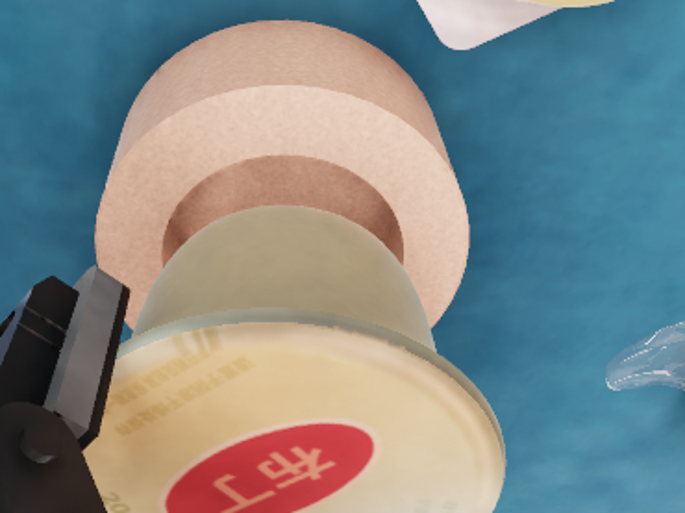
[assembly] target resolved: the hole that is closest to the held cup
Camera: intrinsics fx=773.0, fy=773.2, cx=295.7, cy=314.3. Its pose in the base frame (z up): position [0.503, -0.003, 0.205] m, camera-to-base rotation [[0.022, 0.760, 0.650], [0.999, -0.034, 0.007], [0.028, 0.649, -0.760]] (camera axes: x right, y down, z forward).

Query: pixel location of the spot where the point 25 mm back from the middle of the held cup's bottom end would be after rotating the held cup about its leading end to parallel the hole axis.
x=288, y=385
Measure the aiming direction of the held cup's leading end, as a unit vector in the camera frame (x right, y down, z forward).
[0.02, -0.65, 0.76]
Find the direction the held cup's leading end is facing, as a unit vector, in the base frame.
[0.00, 0.05, -1.00]
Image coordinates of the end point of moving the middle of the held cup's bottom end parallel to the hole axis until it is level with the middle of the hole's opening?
x=283, y=223
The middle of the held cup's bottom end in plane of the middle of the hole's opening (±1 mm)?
no
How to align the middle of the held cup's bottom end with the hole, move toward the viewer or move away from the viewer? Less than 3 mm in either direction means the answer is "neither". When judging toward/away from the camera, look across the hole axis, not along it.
away
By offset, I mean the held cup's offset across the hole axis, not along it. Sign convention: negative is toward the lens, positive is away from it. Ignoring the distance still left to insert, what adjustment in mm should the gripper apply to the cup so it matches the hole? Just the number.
12.3
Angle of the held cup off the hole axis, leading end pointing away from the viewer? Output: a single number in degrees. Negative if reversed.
0
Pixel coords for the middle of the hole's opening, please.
x=283, y=262
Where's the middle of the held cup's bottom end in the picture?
x=285, y=304
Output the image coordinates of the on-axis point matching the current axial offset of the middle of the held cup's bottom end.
x=285, y=345
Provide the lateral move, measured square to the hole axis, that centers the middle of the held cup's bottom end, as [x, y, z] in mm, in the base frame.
[12.3, -0.5, 0.0]
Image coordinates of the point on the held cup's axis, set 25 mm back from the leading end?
x=282, y=385
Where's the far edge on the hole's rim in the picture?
x=285, y=350
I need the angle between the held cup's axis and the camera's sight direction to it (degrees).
40°
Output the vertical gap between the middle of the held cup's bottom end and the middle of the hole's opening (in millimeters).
32.1 mm
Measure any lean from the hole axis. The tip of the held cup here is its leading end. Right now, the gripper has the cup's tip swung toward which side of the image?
Right
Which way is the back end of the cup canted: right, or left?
It's canted left.
